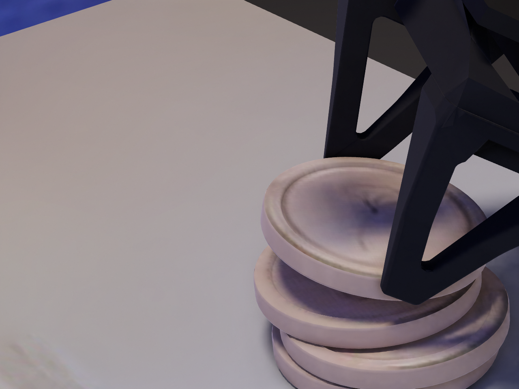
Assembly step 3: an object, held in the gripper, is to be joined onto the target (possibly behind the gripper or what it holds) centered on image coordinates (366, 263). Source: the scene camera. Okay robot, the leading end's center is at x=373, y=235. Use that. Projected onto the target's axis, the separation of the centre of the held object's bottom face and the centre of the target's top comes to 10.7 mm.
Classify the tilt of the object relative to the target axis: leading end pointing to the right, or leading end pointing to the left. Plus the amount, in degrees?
left, 13 degrees
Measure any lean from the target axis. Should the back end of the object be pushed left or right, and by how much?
Left, 13°
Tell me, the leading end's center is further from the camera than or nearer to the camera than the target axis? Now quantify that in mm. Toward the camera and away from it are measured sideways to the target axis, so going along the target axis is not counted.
further, 0.9 mm
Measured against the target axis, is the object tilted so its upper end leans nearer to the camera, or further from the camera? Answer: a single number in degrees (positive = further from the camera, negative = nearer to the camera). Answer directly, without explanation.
-2
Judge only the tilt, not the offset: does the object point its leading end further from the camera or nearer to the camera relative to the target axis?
further
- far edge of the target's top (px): x=362, y=207
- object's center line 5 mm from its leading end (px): x=376, y=223
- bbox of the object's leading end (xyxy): [260, 176, 486, 302]
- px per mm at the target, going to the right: 2.9
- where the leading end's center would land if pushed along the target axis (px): x=375, y=261
